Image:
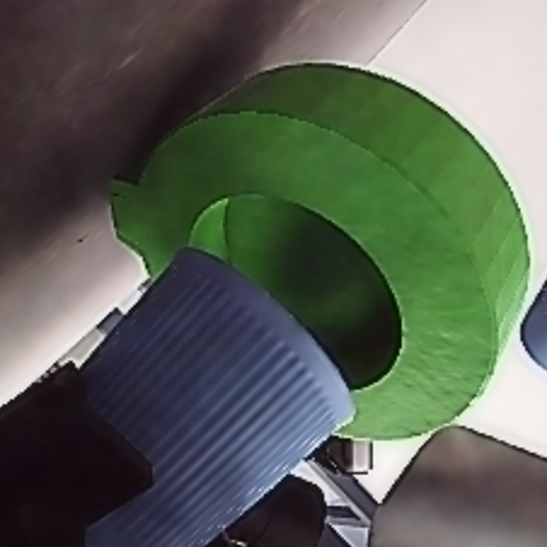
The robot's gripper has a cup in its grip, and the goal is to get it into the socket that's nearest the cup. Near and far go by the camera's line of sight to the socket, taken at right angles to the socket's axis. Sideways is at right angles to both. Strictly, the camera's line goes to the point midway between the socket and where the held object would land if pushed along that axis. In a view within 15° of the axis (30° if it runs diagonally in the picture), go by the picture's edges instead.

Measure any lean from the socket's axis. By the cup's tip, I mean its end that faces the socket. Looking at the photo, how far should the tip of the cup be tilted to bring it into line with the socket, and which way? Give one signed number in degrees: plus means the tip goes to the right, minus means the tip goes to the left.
-4°
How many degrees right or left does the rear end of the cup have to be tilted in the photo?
4° right.
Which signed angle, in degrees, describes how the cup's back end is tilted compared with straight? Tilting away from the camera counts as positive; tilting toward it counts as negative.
+20°
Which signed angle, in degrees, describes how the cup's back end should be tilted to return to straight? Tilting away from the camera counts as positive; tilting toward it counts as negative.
-20°
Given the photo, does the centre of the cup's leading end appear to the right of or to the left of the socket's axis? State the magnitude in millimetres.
right, 1.3 mm
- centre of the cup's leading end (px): [260, 336]
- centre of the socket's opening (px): [284, 302]
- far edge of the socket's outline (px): [242, 352]
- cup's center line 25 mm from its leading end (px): [210, 386]
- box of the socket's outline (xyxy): [188, 194, 402, 391]
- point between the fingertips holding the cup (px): [131, 440]
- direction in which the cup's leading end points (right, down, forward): [0.70, -0.68, 0.21]
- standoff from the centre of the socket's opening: 18.8 mm
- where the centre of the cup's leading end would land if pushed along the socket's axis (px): [287, 304]
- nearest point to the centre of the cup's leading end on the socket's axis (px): [257, 334]
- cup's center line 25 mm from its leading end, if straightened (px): [220, 384]
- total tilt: 21°
